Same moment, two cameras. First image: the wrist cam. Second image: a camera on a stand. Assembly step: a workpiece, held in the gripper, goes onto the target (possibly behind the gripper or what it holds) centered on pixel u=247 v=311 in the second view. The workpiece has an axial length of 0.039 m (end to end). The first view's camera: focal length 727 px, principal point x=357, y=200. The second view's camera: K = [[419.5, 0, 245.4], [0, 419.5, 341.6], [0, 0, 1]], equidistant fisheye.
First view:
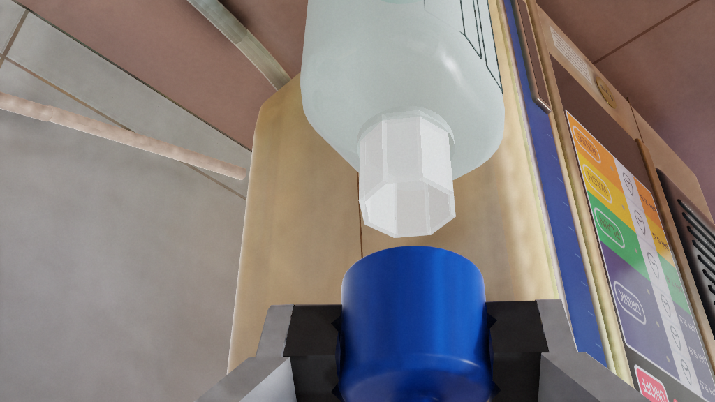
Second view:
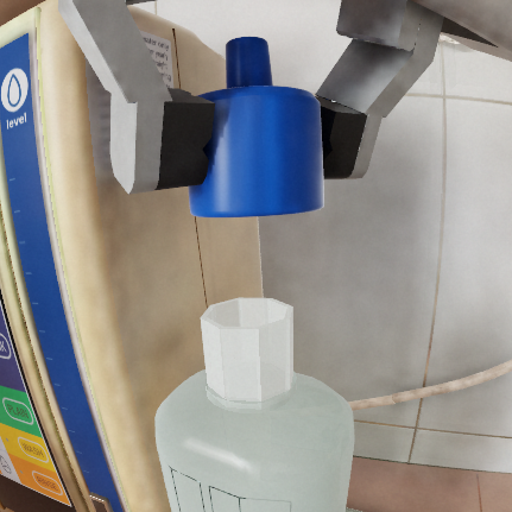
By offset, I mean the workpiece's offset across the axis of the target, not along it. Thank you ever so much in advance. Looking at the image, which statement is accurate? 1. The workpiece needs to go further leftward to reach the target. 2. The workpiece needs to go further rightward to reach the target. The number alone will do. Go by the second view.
1
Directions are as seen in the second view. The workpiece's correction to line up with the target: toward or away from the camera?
Away
